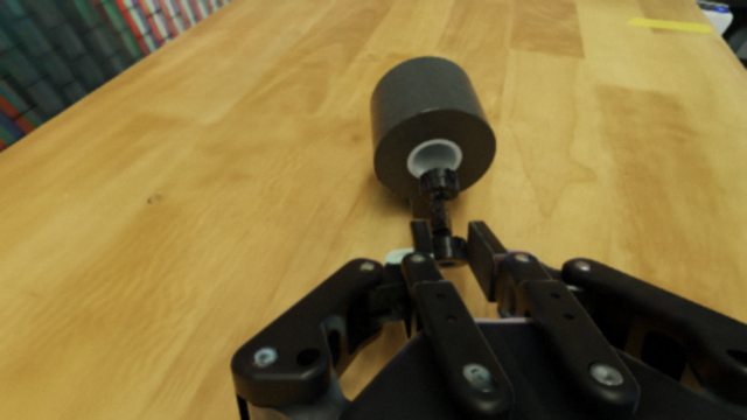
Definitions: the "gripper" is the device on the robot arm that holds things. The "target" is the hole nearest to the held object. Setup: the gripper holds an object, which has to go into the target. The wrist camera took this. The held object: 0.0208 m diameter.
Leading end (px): [438, 177]
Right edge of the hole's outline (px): [456, 155]
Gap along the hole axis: 6.0 mm
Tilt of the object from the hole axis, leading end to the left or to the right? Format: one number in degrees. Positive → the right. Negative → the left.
7
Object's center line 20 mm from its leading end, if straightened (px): [444, 204]
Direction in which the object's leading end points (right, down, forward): [-0.01, -0.91, 0.42]
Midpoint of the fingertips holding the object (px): [445, 239]
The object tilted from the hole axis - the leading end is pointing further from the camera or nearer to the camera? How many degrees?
14 degrees nearer
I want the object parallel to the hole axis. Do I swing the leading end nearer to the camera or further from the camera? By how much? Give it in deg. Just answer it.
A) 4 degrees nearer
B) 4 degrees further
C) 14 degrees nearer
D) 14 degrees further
D
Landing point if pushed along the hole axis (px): [436, 169]
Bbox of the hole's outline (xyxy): [412, 143, 456, 176]
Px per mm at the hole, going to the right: 1.9
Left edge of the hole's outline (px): [412, 166]
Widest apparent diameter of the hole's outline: 45 px
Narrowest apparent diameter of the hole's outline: 32 px
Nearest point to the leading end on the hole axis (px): [436, 168]
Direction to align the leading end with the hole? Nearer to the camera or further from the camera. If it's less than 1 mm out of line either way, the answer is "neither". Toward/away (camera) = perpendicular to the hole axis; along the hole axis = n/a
Nearer
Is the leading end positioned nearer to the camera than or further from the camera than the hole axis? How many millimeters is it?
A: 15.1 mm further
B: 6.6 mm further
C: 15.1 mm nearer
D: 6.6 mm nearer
B
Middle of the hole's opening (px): [434, 161]
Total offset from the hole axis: 6.6 mm
